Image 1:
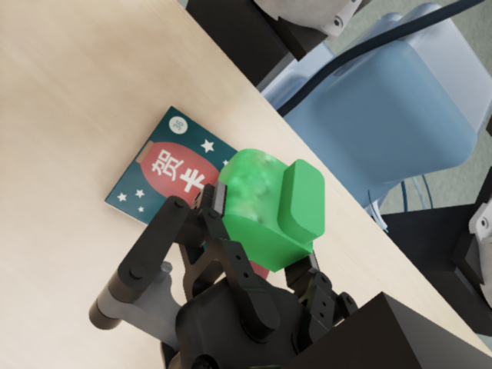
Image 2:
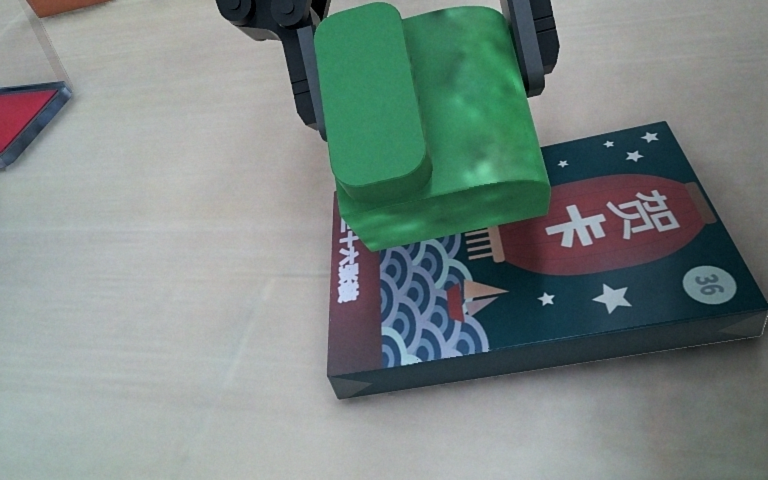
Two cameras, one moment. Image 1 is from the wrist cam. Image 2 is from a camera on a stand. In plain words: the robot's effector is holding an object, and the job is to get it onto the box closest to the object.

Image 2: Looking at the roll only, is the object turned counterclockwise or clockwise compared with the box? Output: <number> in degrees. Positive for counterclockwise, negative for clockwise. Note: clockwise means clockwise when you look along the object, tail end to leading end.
1
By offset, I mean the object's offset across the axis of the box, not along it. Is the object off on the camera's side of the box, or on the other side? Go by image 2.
the other side
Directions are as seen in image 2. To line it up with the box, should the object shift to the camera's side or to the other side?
the camera's side
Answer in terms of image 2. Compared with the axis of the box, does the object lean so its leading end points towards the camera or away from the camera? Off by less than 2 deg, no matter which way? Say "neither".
away
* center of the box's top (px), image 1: (217, 196)
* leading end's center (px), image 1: (246, 218)
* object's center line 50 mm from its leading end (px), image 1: (289, 183)
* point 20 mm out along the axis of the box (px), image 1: (225, 192)
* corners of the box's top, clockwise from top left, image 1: (170, 104), (301, 193), (263, 287), (103, 201)
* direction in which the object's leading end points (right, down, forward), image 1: [-0.54, 0.52, 0.66]
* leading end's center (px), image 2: (441, 154)
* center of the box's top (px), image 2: (510, 237)
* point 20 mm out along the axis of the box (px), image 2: (504, 201)
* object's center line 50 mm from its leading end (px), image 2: (419, 79)
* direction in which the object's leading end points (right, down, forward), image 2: [0.21, 0.29, 0.93]
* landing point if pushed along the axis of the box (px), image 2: (457, 220)
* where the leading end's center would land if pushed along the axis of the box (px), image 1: (228, 222)
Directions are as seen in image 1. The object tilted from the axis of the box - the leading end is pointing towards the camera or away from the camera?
towards
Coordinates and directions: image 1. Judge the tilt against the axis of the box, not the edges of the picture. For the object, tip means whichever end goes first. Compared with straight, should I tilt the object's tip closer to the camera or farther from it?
Farther from the camera.
